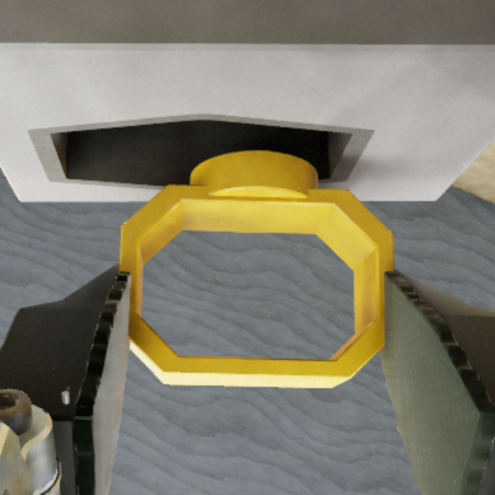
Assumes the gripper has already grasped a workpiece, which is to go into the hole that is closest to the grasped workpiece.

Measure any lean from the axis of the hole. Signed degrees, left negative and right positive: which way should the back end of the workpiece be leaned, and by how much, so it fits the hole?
+2°

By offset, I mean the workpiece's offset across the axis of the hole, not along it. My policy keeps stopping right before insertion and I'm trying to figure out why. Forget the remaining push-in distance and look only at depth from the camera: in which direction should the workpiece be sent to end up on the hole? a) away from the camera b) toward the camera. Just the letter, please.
b

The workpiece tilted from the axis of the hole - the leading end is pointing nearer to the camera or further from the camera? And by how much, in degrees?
nearer, 1°
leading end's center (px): [253, 177]
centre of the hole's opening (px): [200, 157]
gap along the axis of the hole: 1.5 mm
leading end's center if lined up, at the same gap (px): [200, 165]
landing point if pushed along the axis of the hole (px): [253, 170]
